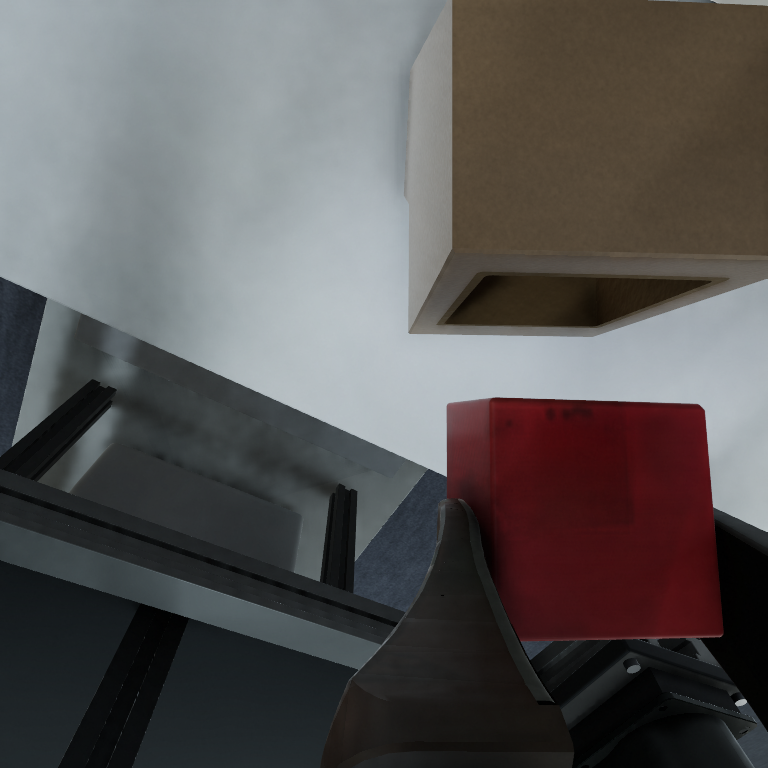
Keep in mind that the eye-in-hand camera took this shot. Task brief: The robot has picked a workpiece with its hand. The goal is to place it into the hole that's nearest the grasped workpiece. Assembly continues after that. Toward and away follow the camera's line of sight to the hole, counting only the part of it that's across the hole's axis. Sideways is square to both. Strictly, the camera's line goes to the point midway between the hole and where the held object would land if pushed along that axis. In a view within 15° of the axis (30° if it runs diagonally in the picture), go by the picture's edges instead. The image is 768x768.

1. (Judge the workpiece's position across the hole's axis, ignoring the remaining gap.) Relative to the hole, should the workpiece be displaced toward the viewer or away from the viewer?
Away from the viewer
